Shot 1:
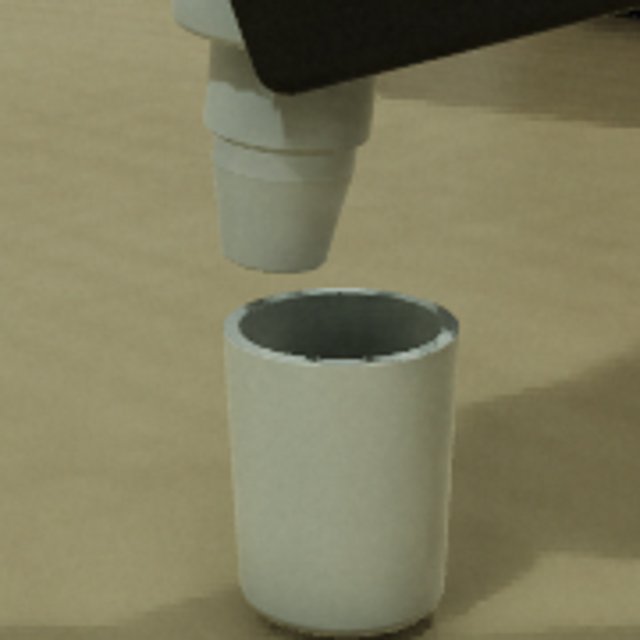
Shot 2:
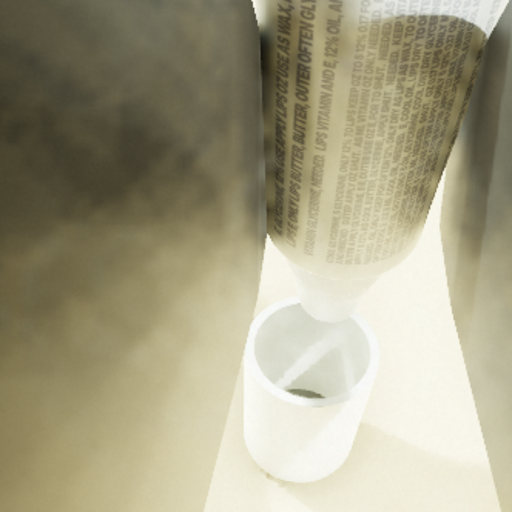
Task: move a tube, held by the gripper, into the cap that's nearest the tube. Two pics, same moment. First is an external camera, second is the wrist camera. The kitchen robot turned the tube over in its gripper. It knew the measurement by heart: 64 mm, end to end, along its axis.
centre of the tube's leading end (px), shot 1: (272, 262)
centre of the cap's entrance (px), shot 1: (339, 324)
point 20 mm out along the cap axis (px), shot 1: (338, 16)
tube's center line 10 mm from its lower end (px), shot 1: (288, 113)
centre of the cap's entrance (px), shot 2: (312, 348)
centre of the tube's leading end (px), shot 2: (329, 297)
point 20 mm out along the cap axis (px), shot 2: (334, 228)
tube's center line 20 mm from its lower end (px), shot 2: (348, 186)
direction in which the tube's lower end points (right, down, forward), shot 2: [-0.06, 0.53, 0.85]
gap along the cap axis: 3.8 mm
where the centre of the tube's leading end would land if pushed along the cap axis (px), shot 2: (325, 318)
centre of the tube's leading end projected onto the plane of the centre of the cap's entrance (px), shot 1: (273, 317)

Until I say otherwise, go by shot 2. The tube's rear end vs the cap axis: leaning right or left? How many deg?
0.5 degrees left

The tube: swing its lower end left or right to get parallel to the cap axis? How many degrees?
0.5 degrees left

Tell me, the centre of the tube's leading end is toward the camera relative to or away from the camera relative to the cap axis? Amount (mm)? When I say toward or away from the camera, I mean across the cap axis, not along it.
4.5 mm away

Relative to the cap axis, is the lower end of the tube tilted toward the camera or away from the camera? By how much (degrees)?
6.6 degrees away

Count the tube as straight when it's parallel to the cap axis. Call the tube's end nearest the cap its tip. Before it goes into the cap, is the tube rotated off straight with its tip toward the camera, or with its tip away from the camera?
It's rotated with its tip away from the camera.
